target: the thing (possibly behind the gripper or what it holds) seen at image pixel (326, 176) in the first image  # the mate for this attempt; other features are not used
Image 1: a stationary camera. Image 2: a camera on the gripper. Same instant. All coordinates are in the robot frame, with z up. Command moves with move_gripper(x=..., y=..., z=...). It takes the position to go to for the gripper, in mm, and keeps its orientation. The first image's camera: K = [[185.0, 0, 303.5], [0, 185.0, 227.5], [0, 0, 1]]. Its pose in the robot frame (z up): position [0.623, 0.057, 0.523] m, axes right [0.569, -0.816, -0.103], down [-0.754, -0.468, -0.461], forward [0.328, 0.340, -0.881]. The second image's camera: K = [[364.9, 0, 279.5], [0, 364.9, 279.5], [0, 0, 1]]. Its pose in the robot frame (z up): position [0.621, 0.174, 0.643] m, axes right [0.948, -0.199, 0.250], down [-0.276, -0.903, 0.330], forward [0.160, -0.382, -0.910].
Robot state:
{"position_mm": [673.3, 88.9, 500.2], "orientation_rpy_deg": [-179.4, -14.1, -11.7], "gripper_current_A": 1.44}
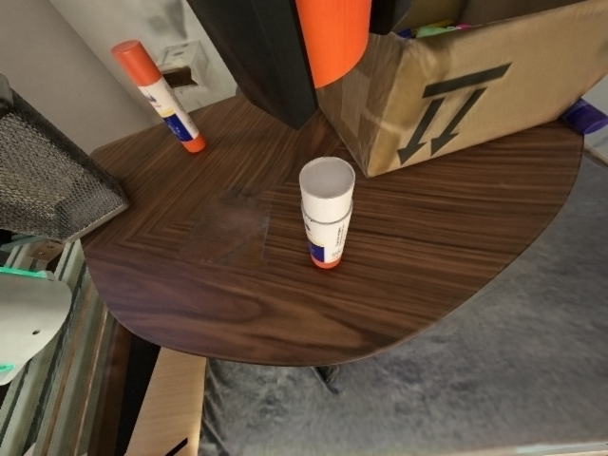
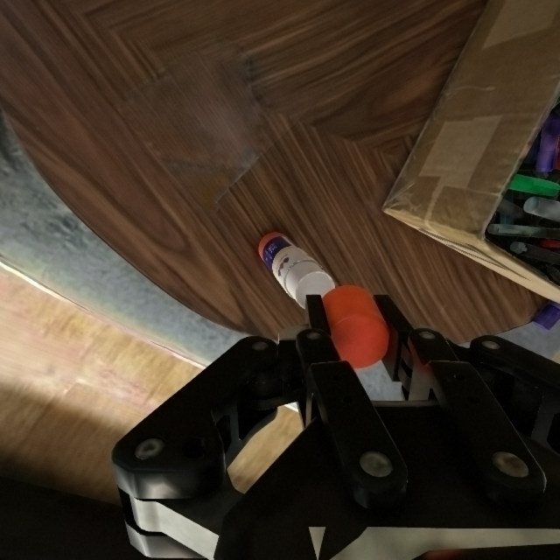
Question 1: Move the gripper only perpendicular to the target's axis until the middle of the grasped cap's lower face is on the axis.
move_gripper(x=671.9, y=83.2, z=500.2)
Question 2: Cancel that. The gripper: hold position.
move_gripper(x=673.3, y=88.9, z=500.2)
